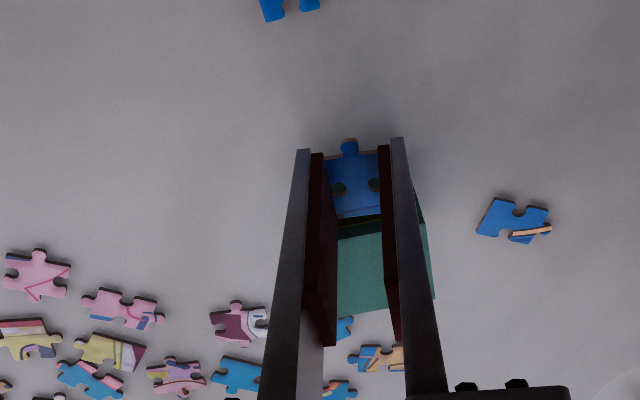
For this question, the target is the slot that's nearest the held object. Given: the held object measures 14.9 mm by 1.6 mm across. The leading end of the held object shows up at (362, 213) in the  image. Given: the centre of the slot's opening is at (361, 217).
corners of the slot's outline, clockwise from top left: (328, 218), (391, 205), (394, 216), (329, 228)
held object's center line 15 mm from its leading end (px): (354, 170)
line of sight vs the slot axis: 51 degrees
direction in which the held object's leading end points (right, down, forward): [0.18, 0.73, 0.66]
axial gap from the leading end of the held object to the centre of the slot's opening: 4.8 mm
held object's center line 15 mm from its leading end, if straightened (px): (353, 168)
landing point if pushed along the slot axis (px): (365, 227)

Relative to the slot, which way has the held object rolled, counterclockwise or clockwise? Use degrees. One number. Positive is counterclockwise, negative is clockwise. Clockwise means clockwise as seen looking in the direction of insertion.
-6

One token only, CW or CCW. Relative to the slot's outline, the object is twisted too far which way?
CW

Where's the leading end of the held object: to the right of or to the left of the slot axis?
right

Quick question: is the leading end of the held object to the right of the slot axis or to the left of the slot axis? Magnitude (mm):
0.7 mm right

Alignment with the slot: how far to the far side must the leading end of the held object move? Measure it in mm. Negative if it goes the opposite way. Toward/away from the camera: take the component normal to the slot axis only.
4.6

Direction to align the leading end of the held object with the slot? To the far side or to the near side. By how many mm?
4.6 mm to the far side

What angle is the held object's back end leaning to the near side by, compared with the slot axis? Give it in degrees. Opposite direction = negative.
4

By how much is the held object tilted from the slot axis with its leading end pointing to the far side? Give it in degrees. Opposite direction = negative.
4
